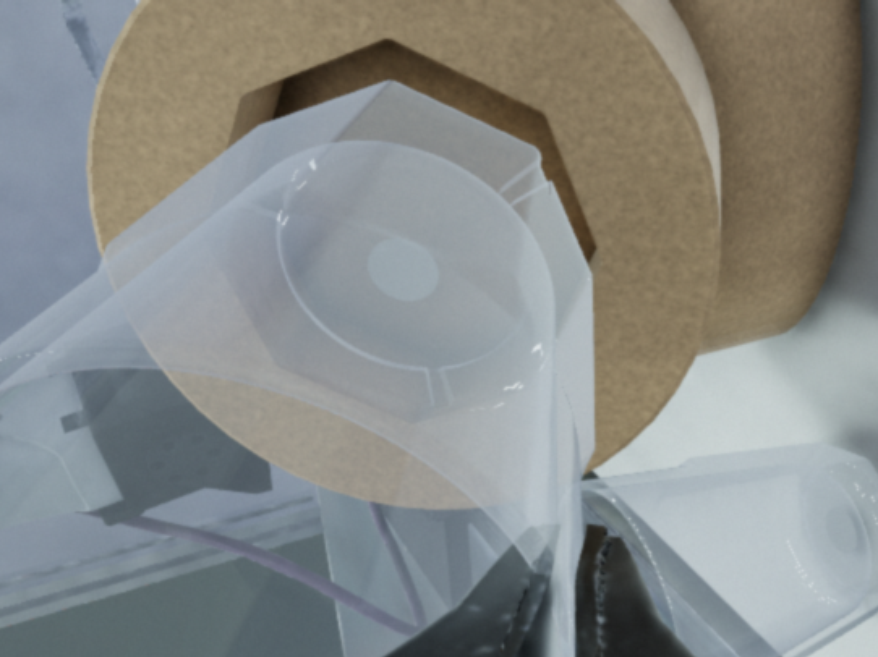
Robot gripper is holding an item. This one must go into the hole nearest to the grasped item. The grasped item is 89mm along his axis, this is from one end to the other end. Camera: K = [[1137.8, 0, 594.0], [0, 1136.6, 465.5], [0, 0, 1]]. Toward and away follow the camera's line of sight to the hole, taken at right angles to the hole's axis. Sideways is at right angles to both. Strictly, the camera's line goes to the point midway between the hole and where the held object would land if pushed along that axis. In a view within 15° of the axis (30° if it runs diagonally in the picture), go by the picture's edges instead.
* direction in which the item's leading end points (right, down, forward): [0.11, -0.65, 0.75]
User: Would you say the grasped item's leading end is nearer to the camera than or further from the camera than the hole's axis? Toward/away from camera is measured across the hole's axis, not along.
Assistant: nearer
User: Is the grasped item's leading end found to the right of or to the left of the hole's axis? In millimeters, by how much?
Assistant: 2.1 mm right
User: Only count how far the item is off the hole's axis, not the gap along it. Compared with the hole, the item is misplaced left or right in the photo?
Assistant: Right
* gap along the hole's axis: 8.5 mm
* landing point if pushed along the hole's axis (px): (418, 241)
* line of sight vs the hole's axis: 26 degrees
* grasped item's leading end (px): (408, 259)
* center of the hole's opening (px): (400, 249)
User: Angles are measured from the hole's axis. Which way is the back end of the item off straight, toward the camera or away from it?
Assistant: Away from the camera, by 8°.
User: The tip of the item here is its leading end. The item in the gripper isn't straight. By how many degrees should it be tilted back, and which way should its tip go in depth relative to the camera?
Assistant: 8°, tip away from the camera
